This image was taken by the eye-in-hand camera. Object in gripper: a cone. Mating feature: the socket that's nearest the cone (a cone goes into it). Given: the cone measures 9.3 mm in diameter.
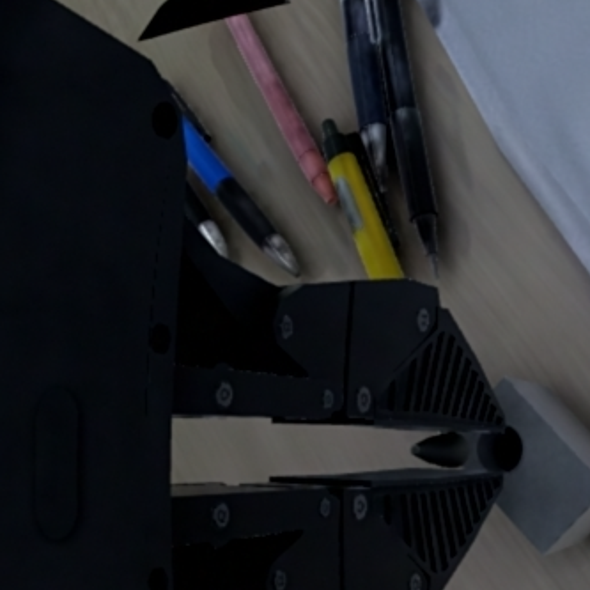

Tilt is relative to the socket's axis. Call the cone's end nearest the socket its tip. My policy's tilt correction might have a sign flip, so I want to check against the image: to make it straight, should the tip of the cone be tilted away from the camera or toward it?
The tip should be tilted away from the camera.
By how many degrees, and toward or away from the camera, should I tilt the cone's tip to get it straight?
2.8 degrees, away from the camera.
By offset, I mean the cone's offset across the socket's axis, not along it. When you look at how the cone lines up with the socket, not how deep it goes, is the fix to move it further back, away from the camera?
No
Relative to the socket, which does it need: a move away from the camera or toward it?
toward
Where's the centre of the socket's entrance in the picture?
(499, 448)
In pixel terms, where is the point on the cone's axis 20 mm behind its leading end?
(414, 450)
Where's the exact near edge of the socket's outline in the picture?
(522, 449)
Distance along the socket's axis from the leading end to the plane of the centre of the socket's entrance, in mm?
15.9 mm
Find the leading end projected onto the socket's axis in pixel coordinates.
(475, 448)
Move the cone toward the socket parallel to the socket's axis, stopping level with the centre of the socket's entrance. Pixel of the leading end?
(478, 450)
